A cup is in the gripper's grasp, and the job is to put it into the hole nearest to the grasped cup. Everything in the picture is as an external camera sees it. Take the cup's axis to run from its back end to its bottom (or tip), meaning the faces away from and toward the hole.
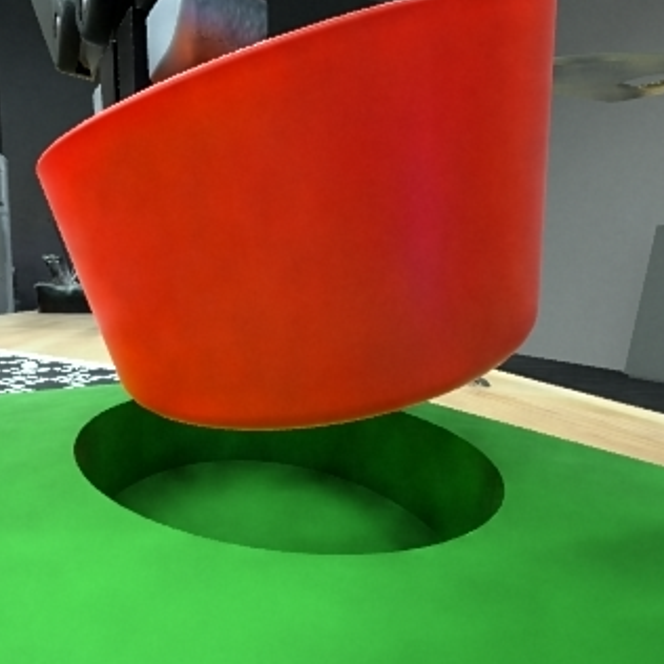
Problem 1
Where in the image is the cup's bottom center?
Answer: (299, 336)

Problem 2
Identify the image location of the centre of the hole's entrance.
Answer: (269, 431)

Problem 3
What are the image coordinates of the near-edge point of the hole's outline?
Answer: (252, 548)

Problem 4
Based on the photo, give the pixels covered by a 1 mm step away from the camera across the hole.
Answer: 2.0

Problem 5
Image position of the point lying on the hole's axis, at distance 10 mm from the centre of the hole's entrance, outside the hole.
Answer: (272, 376)

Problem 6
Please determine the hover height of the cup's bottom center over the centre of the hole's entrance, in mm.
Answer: 16.8 mm

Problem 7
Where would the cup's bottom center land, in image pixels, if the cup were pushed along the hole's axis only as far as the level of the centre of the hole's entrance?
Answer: (292, 430)

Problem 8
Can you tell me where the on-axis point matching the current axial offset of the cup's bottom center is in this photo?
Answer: (274, 336)

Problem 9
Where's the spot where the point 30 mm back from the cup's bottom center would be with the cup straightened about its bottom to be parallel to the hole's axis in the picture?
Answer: (311, 145)

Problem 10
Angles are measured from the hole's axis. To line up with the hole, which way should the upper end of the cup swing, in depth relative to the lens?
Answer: Away from the lens

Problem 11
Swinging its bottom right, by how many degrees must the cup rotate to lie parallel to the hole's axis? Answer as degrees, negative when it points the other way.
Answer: -13

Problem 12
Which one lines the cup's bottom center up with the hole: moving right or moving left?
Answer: Left

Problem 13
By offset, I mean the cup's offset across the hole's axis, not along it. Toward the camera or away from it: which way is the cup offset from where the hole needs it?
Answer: Away

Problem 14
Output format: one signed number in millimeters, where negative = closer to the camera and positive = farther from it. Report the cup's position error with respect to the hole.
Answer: 2.0

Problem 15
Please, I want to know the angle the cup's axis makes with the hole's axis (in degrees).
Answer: 19°
